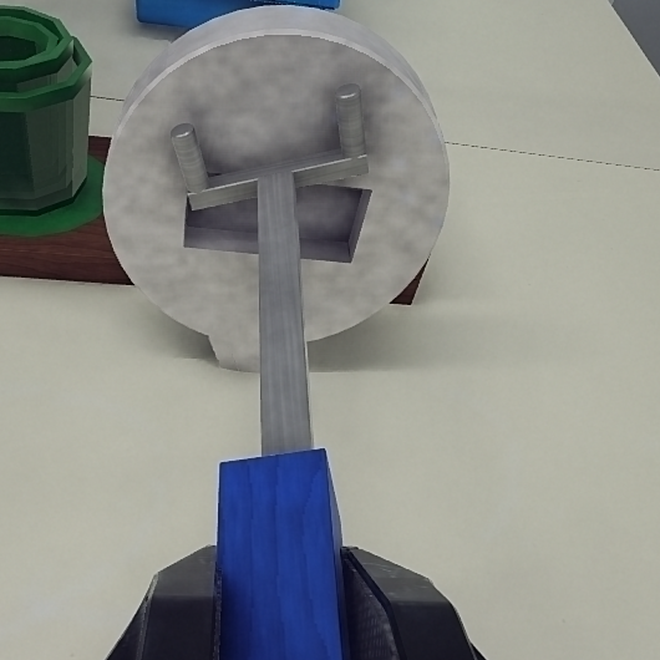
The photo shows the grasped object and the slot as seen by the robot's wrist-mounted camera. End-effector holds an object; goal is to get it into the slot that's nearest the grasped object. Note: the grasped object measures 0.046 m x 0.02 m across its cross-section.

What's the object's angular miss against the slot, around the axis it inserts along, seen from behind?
20 degrees counterclockwise
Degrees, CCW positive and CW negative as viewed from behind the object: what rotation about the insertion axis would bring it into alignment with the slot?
-20°
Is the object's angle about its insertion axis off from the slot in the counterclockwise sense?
Yes.
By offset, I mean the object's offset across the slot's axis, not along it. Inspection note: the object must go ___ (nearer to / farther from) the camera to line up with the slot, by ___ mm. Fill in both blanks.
Farther from, 22.4 mm
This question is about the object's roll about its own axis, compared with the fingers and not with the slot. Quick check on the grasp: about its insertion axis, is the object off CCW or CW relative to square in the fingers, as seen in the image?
CCW
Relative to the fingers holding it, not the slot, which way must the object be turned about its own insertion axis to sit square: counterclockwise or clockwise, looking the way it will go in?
Clockwise
